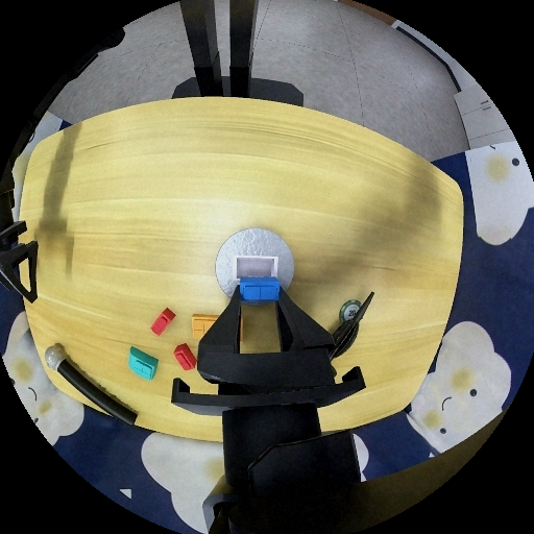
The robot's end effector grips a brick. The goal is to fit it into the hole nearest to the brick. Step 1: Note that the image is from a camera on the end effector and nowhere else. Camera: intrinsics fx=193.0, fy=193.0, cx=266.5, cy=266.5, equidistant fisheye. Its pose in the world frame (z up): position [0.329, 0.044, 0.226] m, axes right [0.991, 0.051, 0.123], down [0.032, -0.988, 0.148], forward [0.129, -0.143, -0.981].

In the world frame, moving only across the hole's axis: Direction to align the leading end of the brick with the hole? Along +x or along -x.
-x
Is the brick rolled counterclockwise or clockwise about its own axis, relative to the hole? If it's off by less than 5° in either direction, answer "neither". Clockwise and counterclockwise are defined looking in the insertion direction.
neither
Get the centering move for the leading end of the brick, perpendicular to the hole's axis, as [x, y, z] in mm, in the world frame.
[-1.6, 11.7, 0.0]
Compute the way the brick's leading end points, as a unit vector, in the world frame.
[0.00, 0.02, -1.00]
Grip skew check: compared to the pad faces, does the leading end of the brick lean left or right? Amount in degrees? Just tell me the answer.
0°
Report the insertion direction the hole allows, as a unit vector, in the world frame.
[0.00, 0.00, -1.00]
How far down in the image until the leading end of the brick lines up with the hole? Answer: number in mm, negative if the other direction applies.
-11.8
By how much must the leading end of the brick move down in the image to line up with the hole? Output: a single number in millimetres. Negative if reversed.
-11.8
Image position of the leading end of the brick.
(258, 285)
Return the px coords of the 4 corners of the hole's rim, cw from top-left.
(236, 257), (274, 258), (273, 279), (236, 278)
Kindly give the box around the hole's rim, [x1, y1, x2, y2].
[236, 257, 274, 279]
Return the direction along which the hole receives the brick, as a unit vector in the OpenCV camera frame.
[-0.12, -0.15, 0.98]
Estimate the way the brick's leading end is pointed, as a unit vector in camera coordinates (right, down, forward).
[-0.12, -0.17, 0.98]
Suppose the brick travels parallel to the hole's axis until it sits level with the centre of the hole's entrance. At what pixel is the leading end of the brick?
(256, 280)
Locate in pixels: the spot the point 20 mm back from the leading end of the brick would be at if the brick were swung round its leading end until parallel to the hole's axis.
(260, 291)
